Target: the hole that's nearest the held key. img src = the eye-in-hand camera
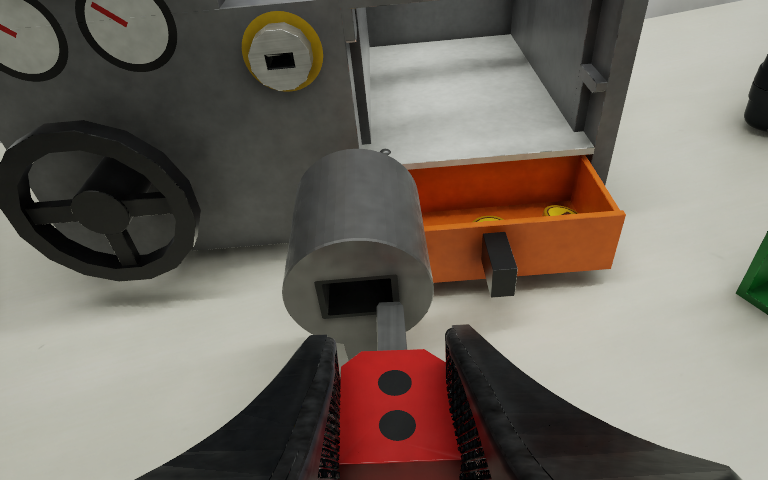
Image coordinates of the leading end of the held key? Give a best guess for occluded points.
(389, 303)

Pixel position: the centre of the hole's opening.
(358, 297)

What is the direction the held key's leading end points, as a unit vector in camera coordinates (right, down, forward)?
[-0.03, -0.53, 0.85]

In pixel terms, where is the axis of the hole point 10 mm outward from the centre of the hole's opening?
(358, 322)

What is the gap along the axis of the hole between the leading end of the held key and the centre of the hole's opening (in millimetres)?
1.5 mm

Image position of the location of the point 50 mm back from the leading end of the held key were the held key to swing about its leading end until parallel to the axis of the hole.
(401, 464)

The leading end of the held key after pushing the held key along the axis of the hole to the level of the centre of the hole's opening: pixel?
(389, 299)

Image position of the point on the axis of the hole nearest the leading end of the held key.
(358, 301)

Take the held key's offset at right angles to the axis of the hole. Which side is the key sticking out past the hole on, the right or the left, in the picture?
right

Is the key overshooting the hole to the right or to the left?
right

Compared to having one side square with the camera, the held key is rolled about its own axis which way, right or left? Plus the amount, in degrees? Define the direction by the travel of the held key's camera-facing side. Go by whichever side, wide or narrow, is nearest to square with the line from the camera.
Right, 1.5°

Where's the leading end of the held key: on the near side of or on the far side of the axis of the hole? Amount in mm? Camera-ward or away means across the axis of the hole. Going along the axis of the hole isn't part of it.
Far side, 1.5 mm

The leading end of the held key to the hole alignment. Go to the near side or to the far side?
Near side

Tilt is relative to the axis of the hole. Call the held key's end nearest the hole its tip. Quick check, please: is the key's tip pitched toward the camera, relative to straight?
No

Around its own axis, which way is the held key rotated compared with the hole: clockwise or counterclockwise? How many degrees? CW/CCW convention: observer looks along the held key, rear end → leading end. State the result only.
Clockwise, 3.1°

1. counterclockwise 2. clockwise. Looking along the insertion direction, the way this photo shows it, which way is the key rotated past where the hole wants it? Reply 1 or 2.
2
